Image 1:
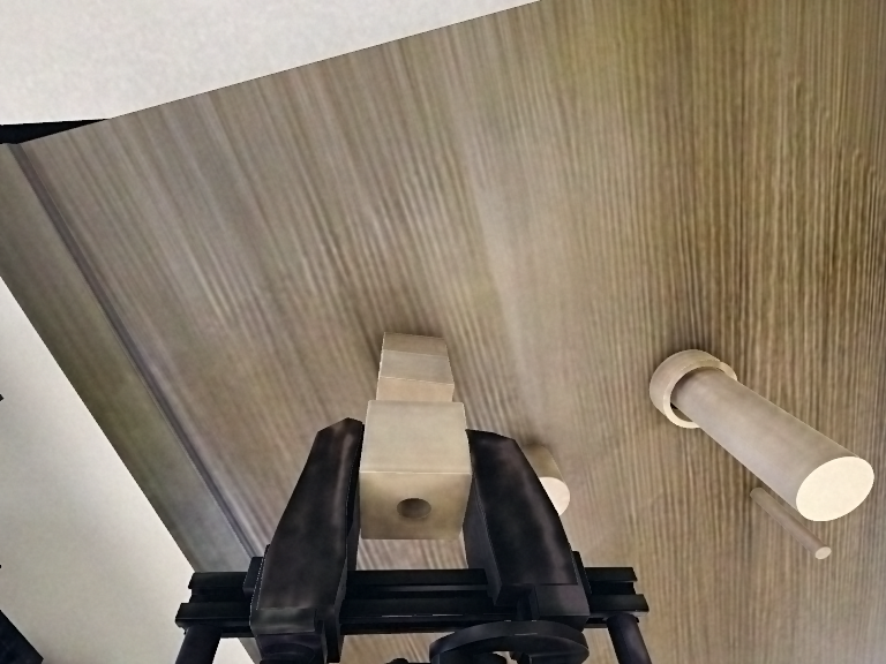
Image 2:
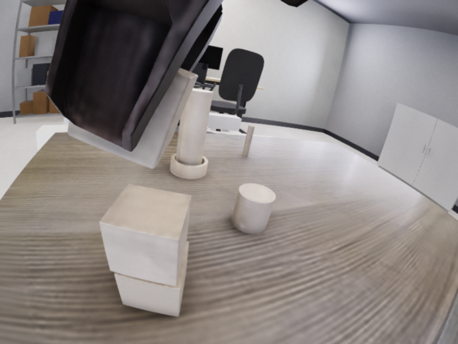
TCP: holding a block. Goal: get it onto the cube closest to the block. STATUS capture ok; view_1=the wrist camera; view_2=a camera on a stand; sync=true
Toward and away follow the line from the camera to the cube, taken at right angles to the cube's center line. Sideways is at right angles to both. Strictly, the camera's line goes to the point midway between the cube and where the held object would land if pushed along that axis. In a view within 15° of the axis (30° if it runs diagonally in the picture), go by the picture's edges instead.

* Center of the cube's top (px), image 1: [412, 415]
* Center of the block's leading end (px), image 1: [413, 433]
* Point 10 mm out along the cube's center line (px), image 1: [412, 429]
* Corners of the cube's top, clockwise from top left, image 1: [378, 376], [455, 384], [443, 451], [370, 445]
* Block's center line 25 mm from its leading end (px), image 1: [412, 501]
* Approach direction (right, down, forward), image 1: [-0.08, -0.34, 0.94]
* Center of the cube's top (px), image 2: [149, 207]
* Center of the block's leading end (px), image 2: [123, 137]
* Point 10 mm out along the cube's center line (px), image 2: [149, 184]
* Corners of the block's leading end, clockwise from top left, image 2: [64, 135], [104, 114], [171, 139], [154, 171]
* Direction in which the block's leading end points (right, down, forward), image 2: [-0.42, 0.83, 0.37]
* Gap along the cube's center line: 27.4 mm
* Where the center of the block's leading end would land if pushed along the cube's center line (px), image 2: [125, 204]
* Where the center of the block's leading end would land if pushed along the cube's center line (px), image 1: [412, 393]
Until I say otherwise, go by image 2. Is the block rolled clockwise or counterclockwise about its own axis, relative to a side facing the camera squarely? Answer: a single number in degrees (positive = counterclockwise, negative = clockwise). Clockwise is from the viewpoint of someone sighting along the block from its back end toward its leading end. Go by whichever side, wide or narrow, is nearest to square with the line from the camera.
-16
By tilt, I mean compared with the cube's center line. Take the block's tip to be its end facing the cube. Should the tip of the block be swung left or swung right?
It should be swung right.
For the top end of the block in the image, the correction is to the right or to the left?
left
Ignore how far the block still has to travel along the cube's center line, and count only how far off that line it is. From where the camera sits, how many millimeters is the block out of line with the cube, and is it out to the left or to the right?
9.5 mm, to the left
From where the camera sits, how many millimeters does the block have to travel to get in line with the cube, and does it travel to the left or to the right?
9.5 mm, to the right
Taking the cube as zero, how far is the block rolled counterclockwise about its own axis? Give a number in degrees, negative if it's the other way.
4
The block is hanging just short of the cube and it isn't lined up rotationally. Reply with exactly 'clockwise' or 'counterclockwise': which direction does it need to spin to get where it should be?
clockwise
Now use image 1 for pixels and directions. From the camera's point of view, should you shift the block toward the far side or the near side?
The far side
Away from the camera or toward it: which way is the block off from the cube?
toward
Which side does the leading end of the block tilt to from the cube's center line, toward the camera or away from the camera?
Toward
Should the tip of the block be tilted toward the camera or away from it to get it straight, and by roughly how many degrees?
Away from the camera, 14°
